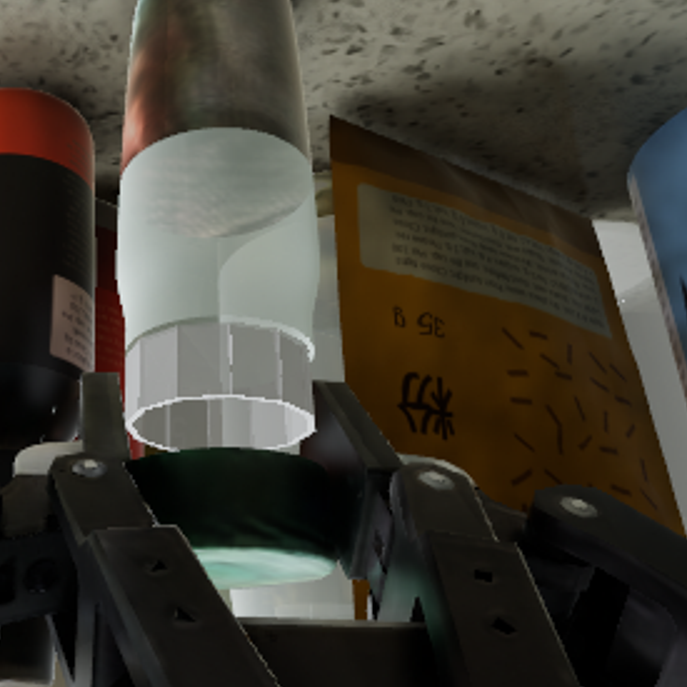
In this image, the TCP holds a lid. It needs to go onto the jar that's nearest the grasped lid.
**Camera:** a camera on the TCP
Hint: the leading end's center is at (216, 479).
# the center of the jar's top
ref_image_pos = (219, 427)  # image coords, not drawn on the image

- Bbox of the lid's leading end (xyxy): [109, 444, 328, 506]
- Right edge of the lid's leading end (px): (330, 476)
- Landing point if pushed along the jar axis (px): (215, 432)
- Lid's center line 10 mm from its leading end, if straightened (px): (218, 531)
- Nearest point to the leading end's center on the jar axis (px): (220, 474)
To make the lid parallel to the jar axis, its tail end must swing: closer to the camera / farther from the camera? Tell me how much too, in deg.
1° farther
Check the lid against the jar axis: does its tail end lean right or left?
Right
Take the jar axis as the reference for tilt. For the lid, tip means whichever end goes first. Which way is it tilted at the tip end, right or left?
left
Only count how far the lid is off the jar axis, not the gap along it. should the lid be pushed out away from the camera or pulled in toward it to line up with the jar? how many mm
pulled in toward the camera, 3.2 mm
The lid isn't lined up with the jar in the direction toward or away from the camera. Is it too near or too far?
Too far
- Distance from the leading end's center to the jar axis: 0.33 cm
